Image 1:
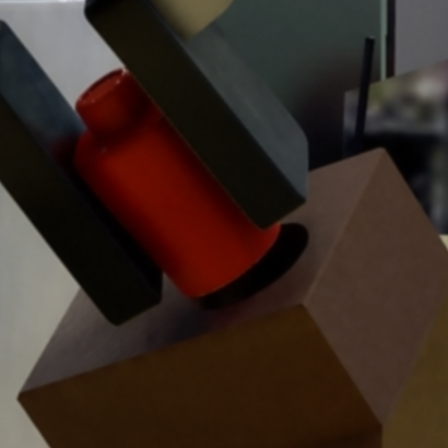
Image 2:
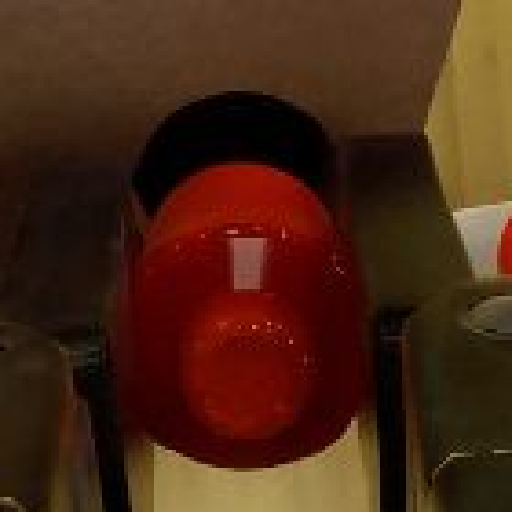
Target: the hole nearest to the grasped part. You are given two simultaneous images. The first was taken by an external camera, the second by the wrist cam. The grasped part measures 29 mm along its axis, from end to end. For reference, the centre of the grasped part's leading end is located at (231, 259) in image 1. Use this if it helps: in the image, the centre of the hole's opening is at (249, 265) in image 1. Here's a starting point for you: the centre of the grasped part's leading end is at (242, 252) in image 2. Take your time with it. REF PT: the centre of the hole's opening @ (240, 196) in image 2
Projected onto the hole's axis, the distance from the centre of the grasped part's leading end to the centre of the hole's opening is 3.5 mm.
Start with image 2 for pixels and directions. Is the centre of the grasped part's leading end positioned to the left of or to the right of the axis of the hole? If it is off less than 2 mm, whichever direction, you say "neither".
neither

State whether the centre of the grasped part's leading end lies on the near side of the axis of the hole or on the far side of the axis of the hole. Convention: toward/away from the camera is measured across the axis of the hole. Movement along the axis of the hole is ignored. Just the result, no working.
Far side

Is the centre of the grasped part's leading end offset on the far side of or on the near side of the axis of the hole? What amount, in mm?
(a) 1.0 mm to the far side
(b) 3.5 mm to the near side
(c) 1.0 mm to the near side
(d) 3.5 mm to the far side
d

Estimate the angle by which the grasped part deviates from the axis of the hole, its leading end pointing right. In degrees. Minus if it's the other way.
4

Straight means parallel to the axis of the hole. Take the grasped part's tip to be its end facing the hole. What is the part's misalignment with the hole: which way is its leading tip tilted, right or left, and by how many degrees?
Right, 4 degrees

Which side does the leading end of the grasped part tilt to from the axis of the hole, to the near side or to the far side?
Far side
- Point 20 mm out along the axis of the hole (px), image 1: (169, 143)
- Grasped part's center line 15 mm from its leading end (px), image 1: (163, 168)
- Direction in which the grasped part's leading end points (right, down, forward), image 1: [0.59, 0.77, 0.23]
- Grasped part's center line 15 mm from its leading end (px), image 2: (244, 312)
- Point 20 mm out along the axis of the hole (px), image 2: (267, 282)
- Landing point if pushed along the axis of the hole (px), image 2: (238, 238)
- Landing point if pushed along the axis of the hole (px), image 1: (245, 280)
